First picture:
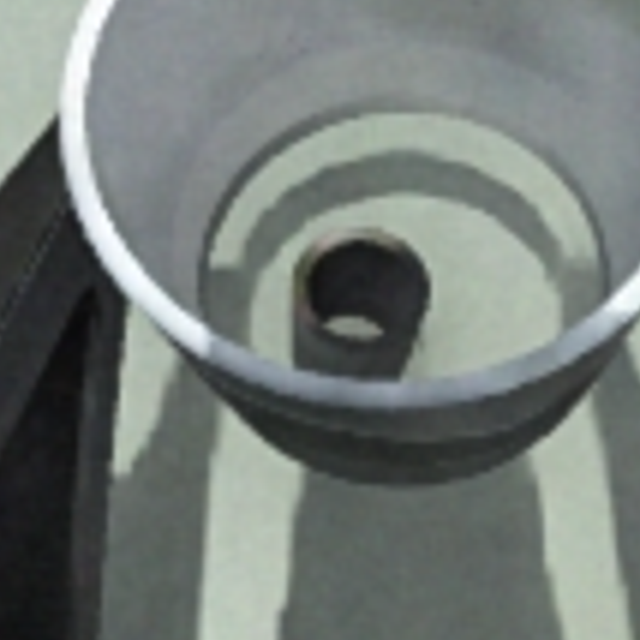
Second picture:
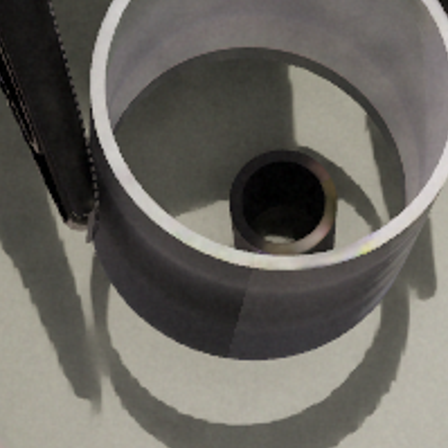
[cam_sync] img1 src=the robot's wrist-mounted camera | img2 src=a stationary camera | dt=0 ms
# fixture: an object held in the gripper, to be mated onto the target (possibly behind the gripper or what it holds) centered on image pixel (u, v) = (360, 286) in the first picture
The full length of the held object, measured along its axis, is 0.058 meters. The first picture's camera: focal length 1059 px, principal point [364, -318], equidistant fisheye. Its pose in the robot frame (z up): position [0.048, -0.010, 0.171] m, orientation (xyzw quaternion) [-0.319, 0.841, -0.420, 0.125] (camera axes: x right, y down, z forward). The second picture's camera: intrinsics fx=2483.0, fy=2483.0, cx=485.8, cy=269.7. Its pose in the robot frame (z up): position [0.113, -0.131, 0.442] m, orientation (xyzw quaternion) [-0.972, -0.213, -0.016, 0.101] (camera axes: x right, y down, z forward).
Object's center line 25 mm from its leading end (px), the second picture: [263, 156]
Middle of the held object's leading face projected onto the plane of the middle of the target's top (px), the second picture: [252, 206]
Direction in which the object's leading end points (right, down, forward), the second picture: [-0.16, 0.26, 0.95]
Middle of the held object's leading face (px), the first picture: [403, 284]
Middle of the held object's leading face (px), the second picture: [251, 201]
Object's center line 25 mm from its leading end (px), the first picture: [399, 218]
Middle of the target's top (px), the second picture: [283, 202]
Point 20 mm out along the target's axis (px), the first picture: [370, 231]
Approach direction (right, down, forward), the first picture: [-0.06, 0.79, 0.62]
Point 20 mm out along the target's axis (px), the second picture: [282, 175]
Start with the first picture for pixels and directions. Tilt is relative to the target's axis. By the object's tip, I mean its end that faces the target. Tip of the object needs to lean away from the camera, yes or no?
No
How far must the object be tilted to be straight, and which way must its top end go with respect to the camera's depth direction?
4 degrees, top end away from the camera
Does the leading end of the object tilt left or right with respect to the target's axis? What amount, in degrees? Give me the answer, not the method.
5° right
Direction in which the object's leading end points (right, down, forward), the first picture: [0.05, 0.76, 0.65]
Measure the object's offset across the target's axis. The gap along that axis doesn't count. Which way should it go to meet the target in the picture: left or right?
Left
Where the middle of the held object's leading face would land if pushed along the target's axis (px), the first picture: [401, 292]
